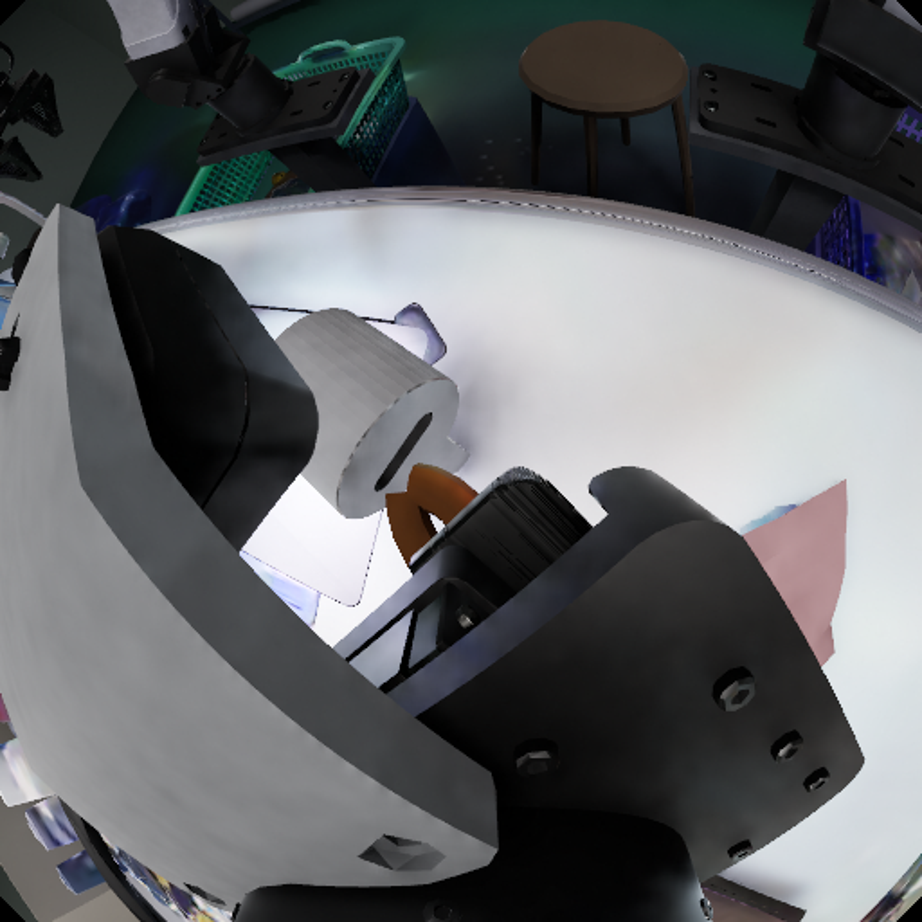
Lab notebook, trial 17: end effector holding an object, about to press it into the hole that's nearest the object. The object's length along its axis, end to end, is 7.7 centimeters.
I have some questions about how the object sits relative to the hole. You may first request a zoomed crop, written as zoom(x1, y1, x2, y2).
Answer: zoom(280, 300, 540, 560)
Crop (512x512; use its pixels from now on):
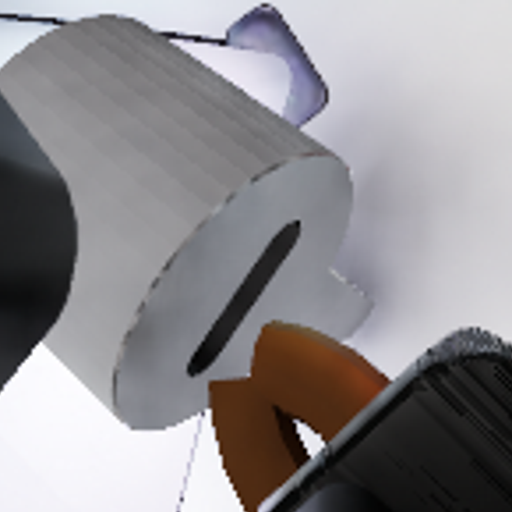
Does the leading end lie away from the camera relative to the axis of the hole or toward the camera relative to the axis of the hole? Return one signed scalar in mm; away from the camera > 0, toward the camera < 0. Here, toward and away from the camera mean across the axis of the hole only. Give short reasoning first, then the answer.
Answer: Leading end at (242, 352), hole at (243, 300)
Gap along the axis ≈ 12.4 mm
Pushed straight in, it lands at (192, 309)
Its miss has a component of 34.0 px toward the camera
Scale that way ≈ 2.19 px/mm
Offset = 34.0 / 2.19 = 15.5 mm
Final answer: -15.5
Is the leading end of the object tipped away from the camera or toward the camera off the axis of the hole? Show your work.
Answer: Leading end at (242, 352)
10 mm back along its center line: (276, 396)
If it were straight, that would be at (285, 388)
The difference has a component of 0.8 px toward the camera
At about 1.76 px/mm, that's 0.8 / 1.76 = 0.5 mm
Its tail end leans asin(0.5 / 10) = 3° that way, so its leading end points away from the camera
Final answer: away
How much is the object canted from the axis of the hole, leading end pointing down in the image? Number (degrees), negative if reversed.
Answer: -11
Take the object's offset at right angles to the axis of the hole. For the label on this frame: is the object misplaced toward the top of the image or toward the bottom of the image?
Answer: Bottom
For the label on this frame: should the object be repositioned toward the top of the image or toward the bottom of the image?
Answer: Top
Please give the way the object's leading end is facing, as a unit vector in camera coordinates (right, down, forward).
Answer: [-0.61, -0.72, 0.33]
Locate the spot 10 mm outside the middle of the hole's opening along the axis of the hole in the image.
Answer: (281, 331)
